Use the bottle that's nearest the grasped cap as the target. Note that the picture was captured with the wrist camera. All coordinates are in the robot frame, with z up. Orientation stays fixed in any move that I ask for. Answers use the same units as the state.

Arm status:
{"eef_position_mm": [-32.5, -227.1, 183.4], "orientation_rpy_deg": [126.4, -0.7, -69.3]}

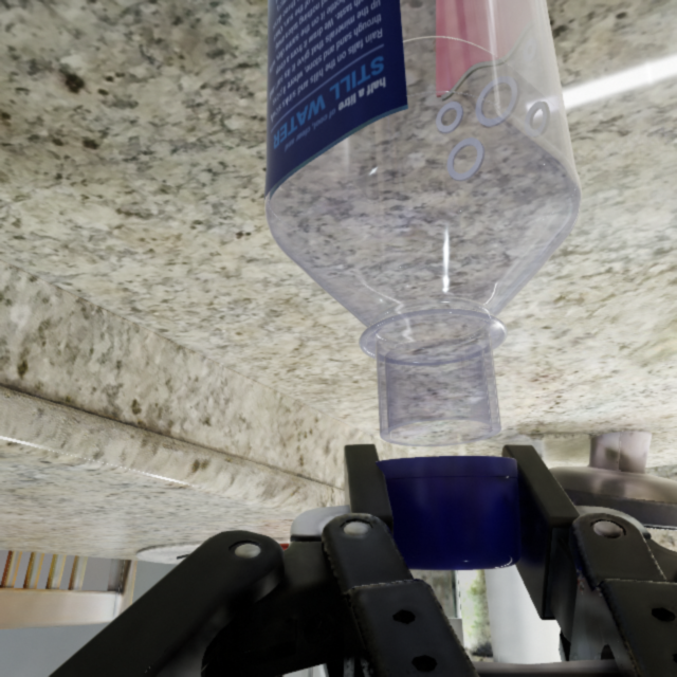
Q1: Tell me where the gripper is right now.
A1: [-32.5, -227.1, 183.4]
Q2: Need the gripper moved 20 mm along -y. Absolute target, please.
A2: [-32.5, -247.1, 183.4]
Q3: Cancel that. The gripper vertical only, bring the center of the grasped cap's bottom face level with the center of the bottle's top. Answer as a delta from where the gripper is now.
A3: [0.0, 0.0, -4.0]
